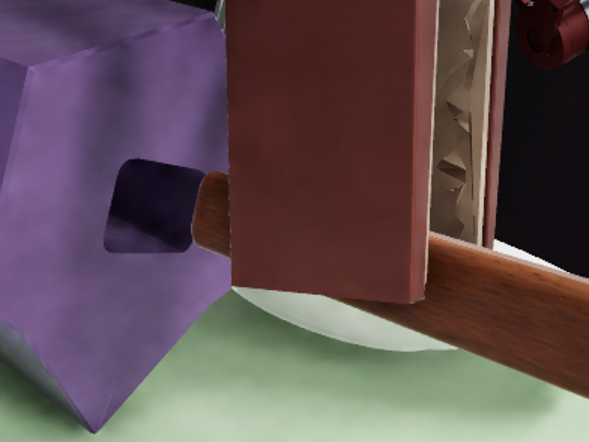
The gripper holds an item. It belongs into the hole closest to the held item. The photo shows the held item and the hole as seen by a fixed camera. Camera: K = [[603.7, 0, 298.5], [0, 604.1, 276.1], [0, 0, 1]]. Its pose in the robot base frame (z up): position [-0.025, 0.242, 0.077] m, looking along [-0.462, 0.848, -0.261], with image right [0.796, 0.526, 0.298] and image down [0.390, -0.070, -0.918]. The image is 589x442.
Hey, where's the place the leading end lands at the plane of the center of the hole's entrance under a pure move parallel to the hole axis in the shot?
(135, 168)
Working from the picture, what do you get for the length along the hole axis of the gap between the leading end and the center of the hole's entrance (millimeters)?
19.3 mm
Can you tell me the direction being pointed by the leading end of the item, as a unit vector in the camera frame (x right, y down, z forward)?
[-0.80, -0.32, 0.50]
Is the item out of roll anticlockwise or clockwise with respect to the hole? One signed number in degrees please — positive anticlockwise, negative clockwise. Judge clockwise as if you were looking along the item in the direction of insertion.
-1
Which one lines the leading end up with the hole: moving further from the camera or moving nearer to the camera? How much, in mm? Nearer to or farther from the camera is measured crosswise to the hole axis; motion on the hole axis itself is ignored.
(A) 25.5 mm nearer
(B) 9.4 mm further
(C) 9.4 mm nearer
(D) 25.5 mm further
B
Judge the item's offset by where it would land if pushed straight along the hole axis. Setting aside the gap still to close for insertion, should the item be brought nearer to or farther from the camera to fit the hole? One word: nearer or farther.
farther
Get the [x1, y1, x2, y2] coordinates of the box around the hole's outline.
[96, 155, 213, 253]
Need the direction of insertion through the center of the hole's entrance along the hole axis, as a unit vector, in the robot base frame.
[-1.00, 0.00, 0.00]
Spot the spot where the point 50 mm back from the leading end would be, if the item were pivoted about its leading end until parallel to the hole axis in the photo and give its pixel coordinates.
(543, 355)
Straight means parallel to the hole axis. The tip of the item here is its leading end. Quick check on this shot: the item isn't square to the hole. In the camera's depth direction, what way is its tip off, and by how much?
Away from the camera, 3°
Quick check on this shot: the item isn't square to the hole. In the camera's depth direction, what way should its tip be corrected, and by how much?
Toward the camera, 3°
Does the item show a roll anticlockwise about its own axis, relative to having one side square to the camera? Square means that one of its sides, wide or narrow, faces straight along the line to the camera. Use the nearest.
Yes
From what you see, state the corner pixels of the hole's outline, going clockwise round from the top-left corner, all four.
(122, 155), (213, 172), (188, 253), (96, 253)
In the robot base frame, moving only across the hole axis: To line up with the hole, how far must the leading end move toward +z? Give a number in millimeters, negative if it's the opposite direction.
-7.0
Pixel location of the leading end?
(220, 207)
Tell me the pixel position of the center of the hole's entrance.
(159, 209)
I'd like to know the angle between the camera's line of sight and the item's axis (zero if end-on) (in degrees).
51°
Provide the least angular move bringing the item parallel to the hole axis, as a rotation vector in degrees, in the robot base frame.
[0, 4, 1]
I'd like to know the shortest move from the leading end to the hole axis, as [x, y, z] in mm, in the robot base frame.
[0.0, 7.8, -7.0]
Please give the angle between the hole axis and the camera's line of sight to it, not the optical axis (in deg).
48°
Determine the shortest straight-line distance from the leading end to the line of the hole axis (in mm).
10.5 mm
